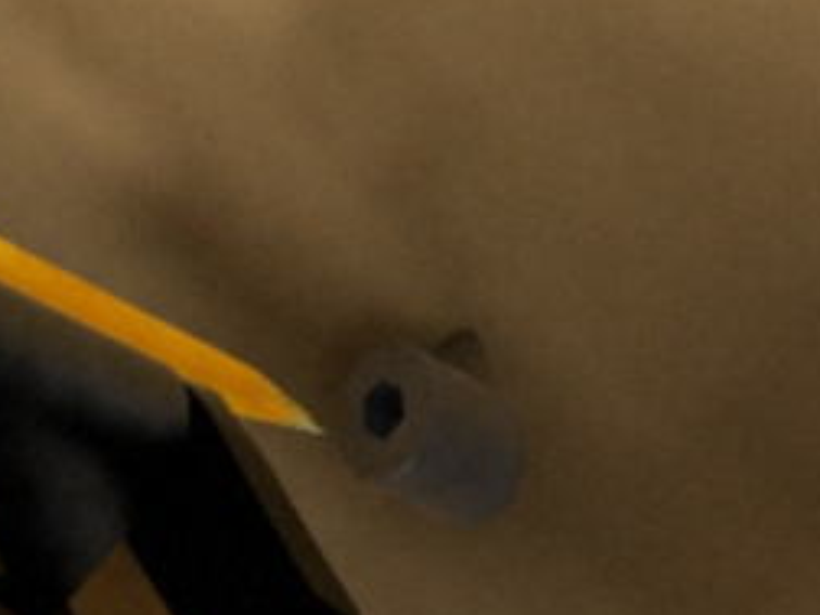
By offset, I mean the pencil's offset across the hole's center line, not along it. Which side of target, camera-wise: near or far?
Near.
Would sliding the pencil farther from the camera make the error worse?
No
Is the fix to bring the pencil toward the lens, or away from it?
Away from the lens, 1.6 mm.
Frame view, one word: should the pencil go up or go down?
up
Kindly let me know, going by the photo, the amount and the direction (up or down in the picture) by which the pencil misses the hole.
Down, 7.2 mm
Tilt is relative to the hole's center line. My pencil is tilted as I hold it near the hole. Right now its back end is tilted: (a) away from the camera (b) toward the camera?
b
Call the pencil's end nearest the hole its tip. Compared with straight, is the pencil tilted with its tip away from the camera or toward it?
It's tilted with its tip away from the camera.
